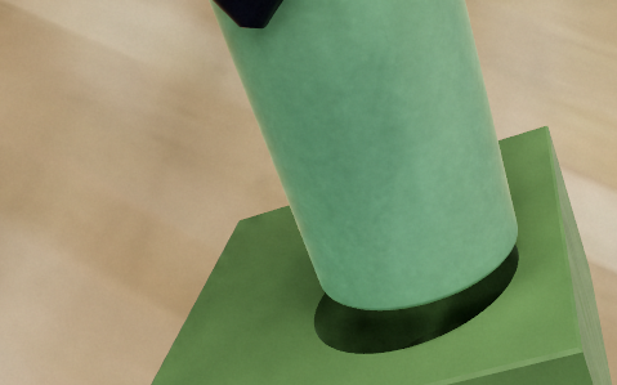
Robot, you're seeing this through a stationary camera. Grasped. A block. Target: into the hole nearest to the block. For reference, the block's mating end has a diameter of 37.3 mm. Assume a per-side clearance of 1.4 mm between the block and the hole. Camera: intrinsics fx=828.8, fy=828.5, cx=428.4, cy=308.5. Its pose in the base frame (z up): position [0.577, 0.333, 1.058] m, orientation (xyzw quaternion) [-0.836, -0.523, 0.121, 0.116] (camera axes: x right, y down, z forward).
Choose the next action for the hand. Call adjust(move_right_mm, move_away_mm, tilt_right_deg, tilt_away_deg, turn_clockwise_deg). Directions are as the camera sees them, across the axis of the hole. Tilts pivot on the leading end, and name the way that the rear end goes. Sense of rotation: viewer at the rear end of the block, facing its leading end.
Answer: adjust(-3.0, -0.8, -4, 2, 0)

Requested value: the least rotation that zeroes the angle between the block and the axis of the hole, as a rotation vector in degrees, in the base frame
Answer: [3, -2, 3]

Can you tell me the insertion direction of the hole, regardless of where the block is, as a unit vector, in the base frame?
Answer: [0.65, 0.00, -0.76]

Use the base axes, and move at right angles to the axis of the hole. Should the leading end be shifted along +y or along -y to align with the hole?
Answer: -y

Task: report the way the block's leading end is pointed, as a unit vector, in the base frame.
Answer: [0.62, -0.07, -0.78]

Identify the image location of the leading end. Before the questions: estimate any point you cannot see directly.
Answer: [418, 253]

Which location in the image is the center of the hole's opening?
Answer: [413, 284]

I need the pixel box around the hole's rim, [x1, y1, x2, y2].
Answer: [313, 225, 518, 353]

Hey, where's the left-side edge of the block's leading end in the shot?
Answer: [321, 287]

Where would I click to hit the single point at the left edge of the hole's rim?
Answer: [313, 326]

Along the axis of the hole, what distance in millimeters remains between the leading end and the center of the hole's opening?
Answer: 5.0 mm

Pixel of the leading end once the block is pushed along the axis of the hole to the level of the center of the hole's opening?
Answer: [427, 276]

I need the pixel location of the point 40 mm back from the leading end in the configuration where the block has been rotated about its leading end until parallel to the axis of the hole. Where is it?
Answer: [331, 44]
